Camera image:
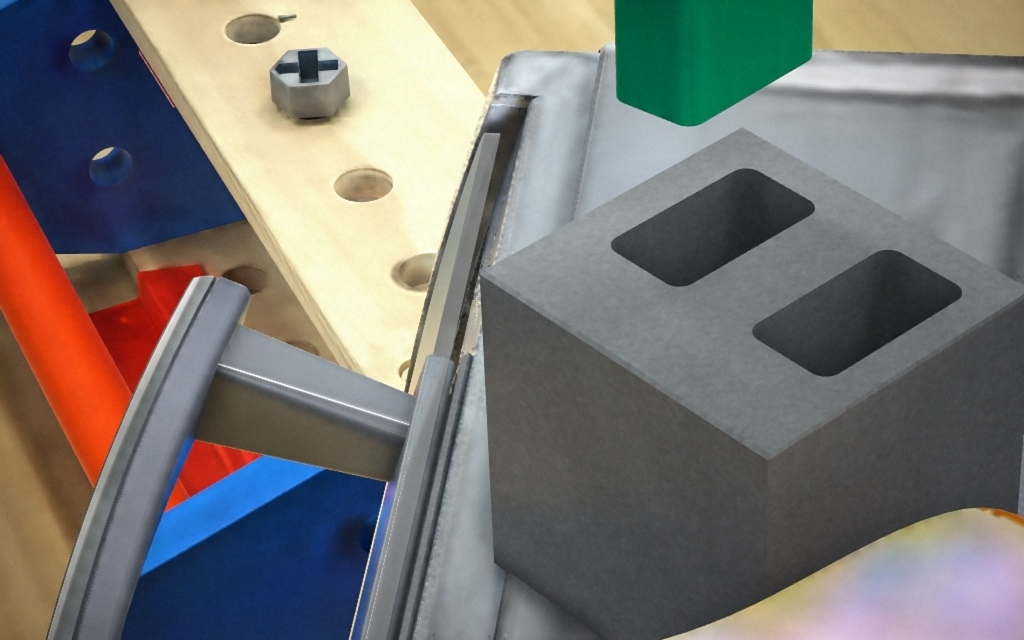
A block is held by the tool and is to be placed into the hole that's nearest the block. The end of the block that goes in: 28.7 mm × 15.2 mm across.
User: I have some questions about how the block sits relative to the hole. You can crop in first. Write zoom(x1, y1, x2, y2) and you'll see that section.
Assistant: zoom(460, 0, 880, 420)
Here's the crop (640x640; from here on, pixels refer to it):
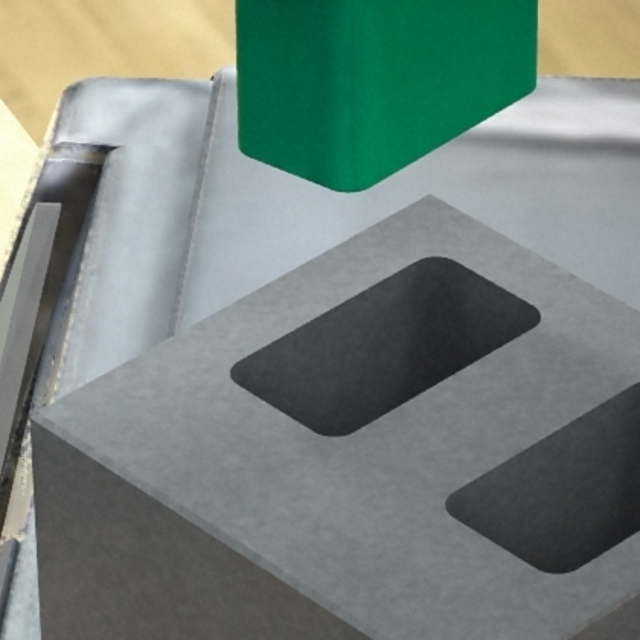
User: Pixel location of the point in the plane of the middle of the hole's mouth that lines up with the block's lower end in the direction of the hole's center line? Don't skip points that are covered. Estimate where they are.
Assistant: [388, 344]
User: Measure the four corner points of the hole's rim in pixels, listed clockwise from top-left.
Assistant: [218, 372], [436, 250], [552, 316], [333, 444]
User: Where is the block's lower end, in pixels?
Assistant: [388, 118]
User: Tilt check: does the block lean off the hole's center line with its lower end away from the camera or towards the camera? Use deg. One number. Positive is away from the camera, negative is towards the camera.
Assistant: -5
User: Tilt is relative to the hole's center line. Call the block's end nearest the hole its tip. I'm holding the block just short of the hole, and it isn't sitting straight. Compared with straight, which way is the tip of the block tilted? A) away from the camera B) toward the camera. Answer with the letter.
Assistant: B
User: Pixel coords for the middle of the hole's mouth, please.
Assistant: [386, 344]
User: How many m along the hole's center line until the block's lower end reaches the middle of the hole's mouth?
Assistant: 0.026 m
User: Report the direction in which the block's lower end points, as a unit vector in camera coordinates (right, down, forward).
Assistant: [0.03, 0.85, 0.53]
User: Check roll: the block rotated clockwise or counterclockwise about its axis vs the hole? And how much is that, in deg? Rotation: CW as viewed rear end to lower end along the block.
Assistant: 6° counterclockwise
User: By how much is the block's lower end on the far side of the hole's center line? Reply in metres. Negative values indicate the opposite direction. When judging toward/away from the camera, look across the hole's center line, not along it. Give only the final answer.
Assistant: 0.000
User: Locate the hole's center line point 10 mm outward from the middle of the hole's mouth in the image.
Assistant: [386, 259]
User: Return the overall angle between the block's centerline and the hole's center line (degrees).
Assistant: 5
